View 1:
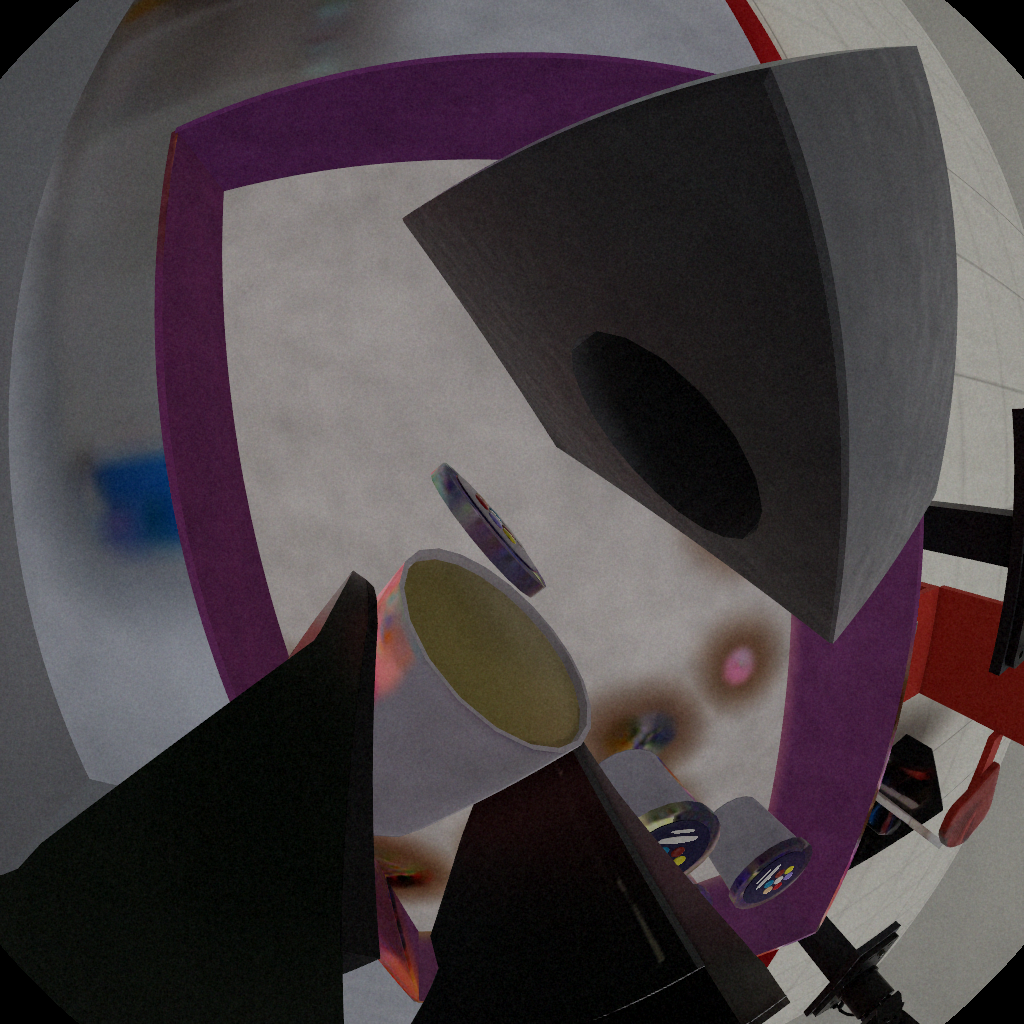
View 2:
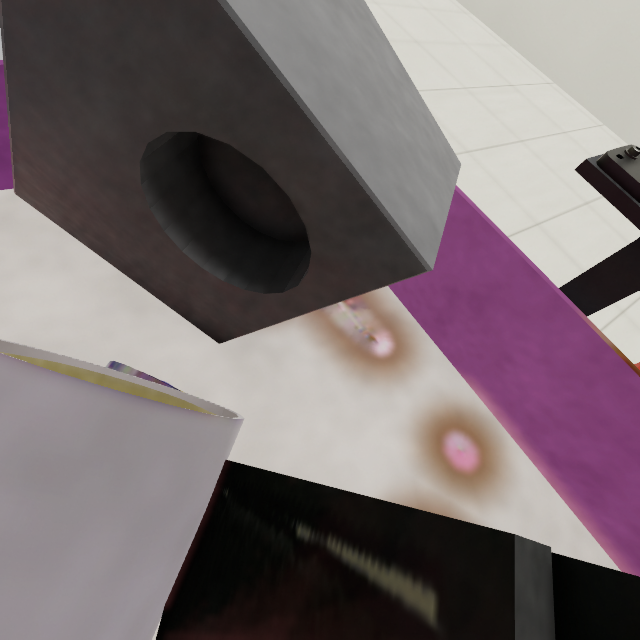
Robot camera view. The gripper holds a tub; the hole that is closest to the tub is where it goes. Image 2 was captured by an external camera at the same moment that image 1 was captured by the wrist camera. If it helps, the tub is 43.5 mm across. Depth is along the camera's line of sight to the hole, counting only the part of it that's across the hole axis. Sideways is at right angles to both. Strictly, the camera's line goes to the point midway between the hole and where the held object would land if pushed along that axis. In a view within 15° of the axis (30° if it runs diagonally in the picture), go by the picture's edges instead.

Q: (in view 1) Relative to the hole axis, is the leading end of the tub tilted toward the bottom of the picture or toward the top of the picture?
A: up
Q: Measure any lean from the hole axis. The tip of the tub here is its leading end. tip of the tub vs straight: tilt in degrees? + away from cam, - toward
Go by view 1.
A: -17°
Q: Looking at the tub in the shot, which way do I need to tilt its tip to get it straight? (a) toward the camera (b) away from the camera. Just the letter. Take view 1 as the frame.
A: b
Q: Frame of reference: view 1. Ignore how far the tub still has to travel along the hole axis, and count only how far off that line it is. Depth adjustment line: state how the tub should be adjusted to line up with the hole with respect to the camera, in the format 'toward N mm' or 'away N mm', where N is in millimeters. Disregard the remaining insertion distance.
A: away 4.0 mm
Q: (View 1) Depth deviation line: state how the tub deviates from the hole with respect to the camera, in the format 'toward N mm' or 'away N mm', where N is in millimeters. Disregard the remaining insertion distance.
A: toward 4.0 mm
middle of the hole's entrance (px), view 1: (659, 441)
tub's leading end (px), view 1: (504, 642)
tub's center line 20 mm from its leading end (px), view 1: (435, 701)
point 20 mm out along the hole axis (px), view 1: (583, 509)
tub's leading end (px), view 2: (126, 380)
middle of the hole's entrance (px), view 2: (225, 229)
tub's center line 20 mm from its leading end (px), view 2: (68, 499)
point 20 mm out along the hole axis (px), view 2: (181, 281)
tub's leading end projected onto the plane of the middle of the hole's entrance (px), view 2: (250, 223)
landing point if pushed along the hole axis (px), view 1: (696, 470)
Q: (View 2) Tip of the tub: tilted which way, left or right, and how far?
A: 13° to the left
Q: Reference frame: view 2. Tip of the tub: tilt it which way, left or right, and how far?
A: 13° to the right
